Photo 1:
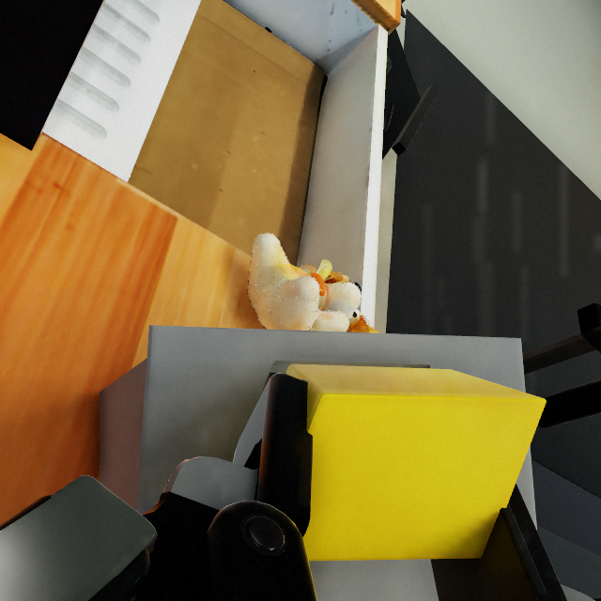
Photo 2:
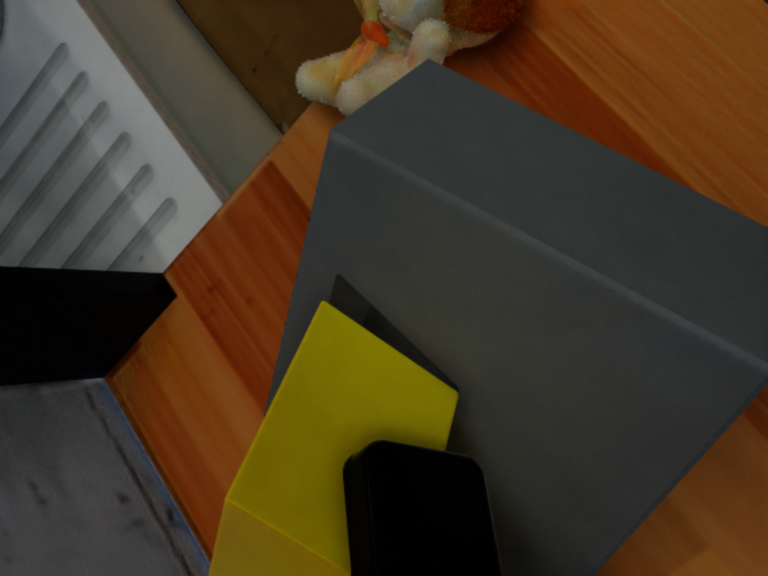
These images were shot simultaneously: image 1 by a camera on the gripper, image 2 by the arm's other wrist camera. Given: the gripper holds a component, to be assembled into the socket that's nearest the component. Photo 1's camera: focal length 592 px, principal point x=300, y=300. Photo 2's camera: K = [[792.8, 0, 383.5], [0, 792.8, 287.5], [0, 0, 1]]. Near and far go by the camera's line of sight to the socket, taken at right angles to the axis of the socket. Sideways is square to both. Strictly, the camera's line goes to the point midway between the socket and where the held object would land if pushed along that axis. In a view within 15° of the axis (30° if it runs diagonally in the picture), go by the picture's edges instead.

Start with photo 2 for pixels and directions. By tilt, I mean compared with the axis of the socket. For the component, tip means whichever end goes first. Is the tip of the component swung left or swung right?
It's swung left.
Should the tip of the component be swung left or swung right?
It should be swung right.
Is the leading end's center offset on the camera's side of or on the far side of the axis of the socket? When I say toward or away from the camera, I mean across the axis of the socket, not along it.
Camera's side
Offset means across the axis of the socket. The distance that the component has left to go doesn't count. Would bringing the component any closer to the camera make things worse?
Yes
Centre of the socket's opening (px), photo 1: x=335, y=419
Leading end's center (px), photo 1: x=349, y=424
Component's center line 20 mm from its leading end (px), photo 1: x=373, y=446
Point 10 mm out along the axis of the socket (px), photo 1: x=344, y=418
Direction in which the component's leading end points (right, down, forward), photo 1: [-0.15, -0.01, 0.99]
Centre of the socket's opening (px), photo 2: x=372, y=400
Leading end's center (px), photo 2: x=365, y=415
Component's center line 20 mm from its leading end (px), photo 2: x=333, y=505
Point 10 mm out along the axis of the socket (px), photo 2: x=345, y=434
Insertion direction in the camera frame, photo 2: [0.47, -0.52, 0.71]
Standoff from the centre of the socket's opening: 6 mm
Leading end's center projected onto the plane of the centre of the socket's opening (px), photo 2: x=380, y=396
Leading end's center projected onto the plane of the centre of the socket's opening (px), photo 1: x=344, y=425
